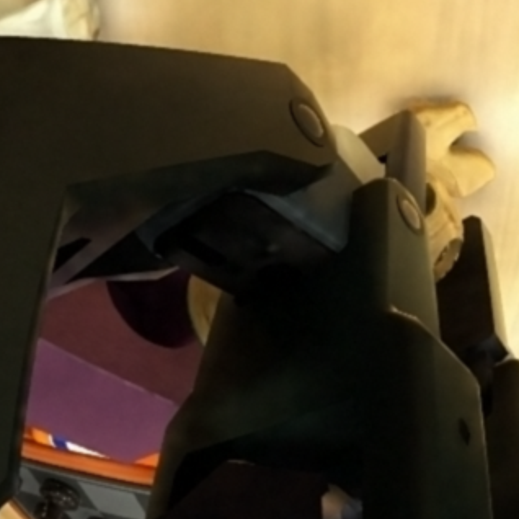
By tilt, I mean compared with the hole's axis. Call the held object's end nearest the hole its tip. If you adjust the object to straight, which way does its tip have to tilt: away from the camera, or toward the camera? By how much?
Away from the camera, 4 degrees

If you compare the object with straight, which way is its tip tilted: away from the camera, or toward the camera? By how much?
Toward the camera, 4 degrees

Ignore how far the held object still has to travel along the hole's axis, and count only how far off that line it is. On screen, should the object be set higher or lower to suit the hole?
higher
